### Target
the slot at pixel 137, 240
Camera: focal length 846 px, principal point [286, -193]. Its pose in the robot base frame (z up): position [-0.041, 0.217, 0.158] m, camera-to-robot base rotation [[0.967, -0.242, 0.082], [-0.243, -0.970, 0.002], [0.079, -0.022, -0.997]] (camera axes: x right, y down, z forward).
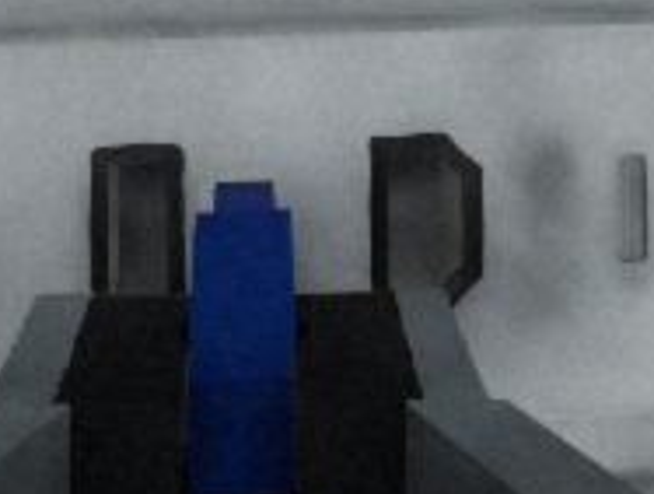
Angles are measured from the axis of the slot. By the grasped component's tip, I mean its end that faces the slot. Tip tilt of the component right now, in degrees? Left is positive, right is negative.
-2°
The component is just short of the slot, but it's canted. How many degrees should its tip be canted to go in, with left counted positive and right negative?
+2°
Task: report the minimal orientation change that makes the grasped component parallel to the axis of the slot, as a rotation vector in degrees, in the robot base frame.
[-1, 2, 0]
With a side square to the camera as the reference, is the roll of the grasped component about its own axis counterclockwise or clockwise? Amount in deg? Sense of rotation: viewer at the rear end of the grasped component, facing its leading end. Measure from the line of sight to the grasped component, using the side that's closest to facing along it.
2° counterclockwise
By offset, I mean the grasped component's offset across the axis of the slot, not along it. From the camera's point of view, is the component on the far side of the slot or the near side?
The near side
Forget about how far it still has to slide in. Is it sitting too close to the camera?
Yes
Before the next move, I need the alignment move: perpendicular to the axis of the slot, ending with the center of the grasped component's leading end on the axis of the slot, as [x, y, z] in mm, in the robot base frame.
[-13.6, 0.1, 0.0]
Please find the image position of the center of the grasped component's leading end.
[246, 263]
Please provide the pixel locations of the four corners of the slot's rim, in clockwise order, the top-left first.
[106, 163], [167, 161], [168, 317], [108, 320]
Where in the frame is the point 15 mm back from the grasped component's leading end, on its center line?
[245, 349]
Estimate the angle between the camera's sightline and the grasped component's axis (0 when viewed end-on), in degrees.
28
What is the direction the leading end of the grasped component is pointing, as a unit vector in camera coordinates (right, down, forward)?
[-0.04, 0.00, 1.00]
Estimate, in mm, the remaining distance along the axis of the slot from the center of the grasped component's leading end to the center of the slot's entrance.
13.1 mm
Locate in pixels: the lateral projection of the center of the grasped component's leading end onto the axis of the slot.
[126, 298]
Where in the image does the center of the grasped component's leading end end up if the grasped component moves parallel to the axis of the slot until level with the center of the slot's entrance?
[242, 210]
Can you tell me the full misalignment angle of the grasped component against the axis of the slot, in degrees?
2
